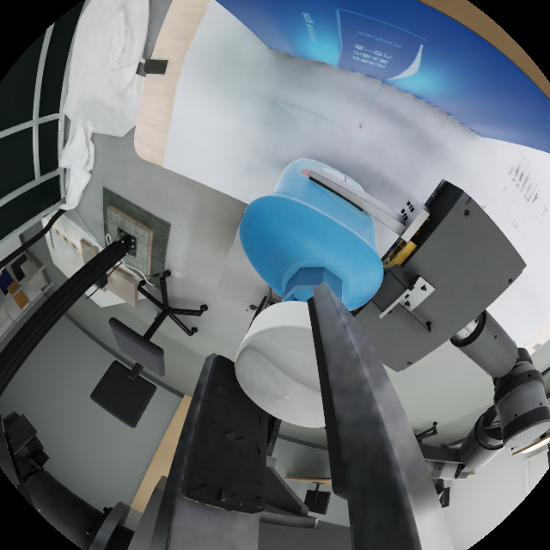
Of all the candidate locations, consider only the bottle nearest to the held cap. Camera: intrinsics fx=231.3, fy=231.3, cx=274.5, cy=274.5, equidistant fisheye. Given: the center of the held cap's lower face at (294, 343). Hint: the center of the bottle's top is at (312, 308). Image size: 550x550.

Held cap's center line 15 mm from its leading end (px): (290, 373)
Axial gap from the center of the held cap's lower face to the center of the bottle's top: 22.3 mm
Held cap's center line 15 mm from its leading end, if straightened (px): (284, 381)
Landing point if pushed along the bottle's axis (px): (305, 299)
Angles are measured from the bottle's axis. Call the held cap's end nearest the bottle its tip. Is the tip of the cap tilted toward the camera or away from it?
away
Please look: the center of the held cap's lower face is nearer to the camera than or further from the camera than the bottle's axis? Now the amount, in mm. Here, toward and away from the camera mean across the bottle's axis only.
4.6 mm nearer
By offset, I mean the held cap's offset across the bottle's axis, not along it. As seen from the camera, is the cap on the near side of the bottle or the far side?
near
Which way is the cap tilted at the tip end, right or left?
Left
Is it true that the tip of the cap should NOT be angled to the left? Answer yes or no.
yes
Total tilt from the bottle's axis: 18.8 deg
